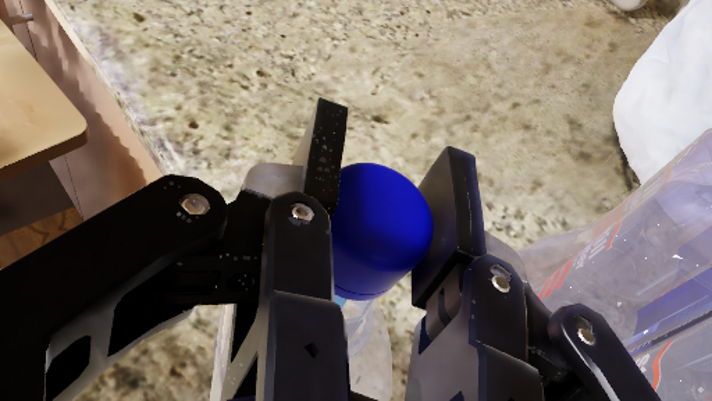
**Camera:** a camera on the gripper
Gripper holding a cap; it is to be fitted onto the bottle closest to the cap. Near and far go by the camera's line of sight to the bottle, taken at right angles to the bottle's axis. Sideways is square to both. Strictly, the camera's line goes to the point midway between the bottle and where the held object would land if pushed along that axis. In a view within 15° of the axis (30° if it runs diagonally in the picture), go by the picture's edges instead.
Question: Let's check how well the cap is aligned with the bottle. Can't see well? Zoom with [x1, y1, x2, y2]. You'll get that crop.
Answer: [180, 140, 410, 370]
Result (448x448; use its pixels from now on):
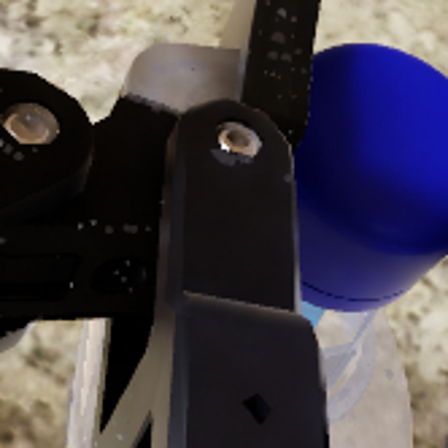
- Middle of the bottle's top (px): [307, 288]
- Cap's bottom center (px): [332, 210]
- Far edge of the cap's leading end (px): [370, 135]
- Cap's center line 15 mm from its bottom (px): [378, 153]
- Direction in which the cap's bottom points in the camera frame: [-0.38, 0.53, 0.76]
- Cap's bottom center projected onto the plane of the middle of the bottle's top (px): [292, 290]
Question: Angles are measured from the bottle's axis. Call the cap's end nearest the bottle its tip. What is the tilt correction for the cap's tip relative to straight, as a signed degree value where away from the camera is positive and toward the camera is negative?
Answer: +4°
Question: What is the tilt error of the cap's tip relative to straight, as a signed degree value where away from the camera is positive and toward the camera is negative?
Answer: -4°
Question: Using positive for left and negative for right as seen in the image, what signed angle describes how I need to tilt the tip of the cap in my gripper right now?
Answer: -7°
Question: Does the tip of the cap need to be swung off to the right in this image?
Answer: Yes.
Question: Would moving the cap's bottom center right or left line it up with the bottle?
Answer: Right
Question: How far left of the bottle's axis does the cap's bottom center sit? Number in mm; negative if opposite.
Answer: 1.9
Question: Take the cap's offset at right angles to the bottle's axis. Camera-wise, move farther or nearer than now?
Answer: Farther
